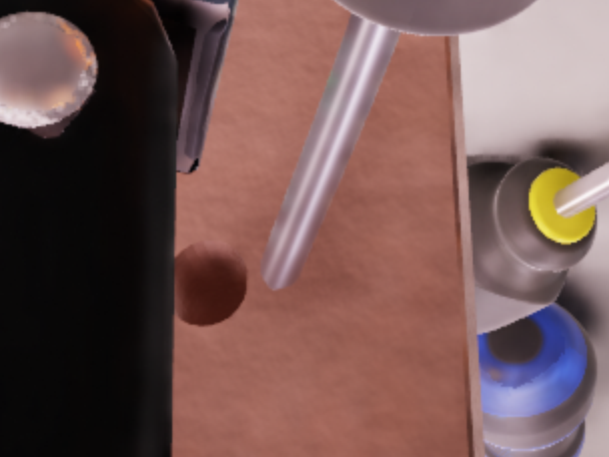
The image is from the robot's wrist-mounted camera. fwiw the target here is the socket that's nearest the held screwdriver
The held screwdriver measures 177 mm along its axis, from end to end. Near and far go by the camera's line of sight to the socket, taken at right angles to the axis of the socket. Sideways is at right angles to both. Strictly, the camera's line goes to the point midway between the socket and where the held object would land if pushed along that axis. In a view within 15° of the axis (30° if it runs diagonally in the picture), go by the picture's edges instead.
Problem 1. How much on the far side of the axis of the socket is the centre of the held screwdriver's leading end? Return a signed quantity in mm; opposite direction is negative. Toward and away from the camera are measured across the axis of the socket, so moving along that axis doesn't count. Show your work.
Leading end at (274, 283), socket at (206, 282)
Gap along the axis ≈ 9.7 mm
Pushed straight in, it lands at (286, 311)
Its miss has a component of 64.2 px closer to the camera
Scale that way ≈ 8.71 px/mm
Offset = 64.2 / 8.71 = 7.4 mm
So: -7.4
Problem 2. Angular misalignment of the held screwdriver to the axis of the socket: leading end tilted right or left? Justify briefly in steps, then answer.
Leading end at (274, 283)
50 mm back along its center line: (361, 56)
If it were straight, that would be at (188, 91)
The difference has a component of 170.6 px right
At about 11.98 px/mm, that's 170.6 / 11.98 = 14.2 mm
Its back end leans asin(14.2 / 50) = 16° that way, so its leading end points left
So: Left
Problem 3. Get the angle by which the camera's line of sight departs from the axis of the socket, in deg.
21 deg
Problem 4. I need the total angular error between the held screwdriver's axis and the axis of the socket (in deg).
17 deg
